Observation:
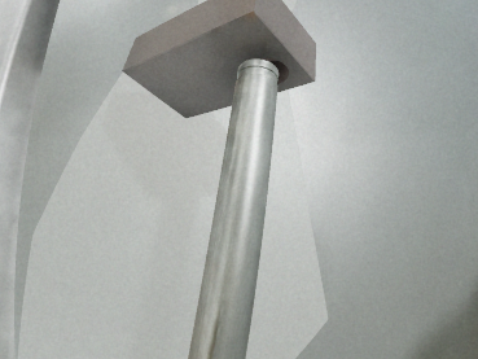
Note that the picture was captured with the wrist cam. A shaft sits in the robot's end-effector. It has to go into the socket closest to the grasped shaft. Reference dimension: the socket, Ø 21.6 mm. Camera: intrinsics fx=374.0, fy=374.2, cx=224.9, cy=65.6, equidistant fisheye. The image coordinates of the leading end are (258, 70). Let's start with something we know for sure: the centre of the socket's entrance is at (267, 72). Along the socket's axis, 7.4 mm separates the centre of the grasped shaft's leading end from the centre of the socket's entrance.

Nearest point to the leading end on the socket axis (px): (266, 84)
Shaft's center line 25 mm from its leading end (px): (252, 116)
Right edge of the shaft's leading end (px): (278, 73)
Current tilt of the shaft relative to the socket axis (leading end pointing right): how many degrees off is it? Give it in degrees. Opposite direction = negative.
-1
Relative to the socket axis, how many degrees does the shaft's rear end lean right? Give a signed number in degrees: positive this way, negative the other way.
+1
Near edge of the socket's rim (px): (269, 58)
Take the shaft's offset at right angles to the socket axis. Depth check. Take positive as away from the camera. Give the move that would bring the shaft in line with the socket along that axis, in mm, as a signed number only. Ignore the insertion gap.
+10
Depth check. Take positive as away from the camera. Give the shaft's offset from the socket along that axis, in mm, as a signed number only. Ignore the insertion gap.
-10
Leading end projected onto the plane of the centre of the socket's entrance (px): (260, 58)
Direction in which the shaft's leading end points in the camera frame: [0.15, -0.78, 0.61]
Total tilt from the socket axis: 1 deg
